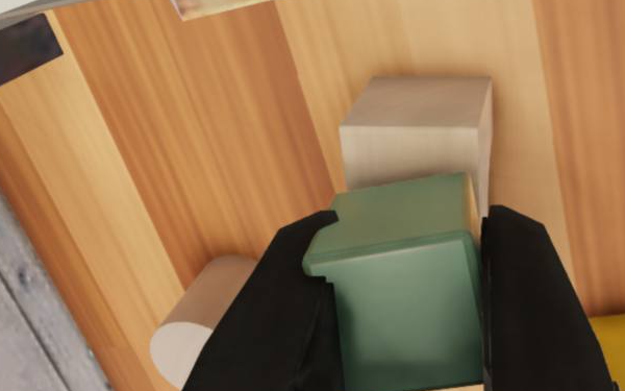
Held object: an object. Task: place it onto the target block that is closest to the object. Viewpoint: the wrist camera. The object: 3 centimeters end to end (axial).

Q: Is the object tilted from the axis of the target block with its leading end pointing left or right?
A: Left
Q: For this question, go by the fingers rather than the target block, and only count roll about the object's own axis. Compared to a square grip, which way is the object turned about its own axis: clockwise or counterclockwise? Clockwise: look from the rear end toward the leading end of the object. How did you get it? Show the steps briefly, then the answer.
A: Across its leading end, its midline runs from (347, 254) to (481, 232)
Square in the fingers, that would run from (346, 245) to (482, 242)
So it's rolled about 9° counterclockwise
Final answer: Counterclockwise
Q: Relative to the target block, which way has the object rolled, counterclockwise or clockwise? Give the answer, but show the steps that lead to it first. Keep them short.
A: Across its leading end, its midline runs from (347, 254) to (481, 232)
Matched to the target block, that would run from (346, 244) to (482, 242)
So it's rolled about 9° counterclockwise
Final answer: Counterclockwise
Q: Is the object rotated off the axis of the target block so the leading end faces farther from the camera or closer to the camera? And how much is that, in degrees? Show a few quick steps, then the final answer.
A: If it were straight, the object would be seen about 37° from end-on
It's seen about 26° from end-on
Its rear end leans 37 - 26 = 11° closer to the camera, so its leading end points farther from the camera
Final answer: 11° farther
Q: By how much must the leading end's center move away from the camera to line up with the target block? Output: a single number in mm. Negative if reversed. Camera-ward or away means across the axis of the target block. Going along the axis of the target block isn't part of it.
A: +8.3
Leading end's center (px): (413, 243)
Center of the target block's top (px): (416, 252)
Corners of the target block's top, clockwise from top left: (336, 125), (478, 127), (485, 362), (367, 351)
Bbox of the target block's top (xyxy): [336, 125, 485, 362]
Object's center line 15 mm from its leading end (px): (408, 279)
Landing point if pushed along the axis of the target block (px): (421, 221)
